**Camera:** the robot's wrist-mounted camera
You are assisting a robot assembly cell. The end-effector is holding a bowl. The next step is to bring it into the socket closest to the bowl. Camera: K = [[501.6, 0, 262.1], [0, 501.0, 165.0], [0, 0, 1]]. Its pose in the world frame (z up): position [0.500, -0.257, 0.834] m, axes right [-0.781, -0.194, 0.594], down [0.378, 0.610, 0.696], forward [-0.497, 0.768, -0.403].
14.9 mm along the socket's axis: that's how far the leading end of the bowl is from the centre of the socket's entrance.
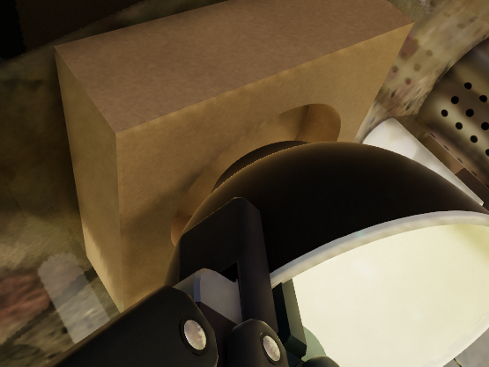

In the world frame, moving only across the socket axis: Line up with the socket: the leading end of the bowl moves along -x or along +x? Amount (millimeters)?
10.0 mm -x

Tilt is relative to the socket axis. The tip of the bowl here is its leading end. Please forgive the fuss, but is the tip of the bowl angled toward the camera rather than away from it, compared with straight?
No

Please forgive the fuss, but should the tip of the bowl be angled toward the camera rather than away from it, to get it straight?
Yes

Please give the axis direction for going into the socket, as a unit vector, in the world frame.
[0.00, 0.00, -1.00]

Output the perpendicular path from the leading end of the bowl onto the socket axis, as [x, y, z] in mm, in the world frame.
[-10.0, 18.8, 0.0]

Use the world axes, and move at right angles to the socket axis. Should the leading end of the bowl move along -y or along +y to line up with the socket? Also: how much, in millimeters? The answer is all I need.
18.8 mm +y

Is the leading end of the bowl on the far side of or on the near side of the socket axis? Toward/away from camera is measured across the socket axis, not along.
Near side

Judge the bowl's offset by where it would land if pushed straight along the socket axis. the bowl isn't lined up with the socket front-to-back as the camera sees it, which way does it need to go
back, away from the camera

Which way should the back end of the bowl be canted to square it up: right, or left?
It should be canted right.
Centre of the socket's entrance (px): [261, 183]
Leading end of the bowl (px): [273, 193]
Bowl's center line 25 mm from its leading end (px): [298, 242]
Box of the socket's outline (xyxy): [171, 104, 340, 252]
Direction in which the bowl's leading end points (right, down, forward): [-0.33, -0.65, 0.68]
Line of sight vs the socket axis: 68 deg
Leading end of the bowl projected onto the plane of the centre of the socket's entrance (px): [250, 165]
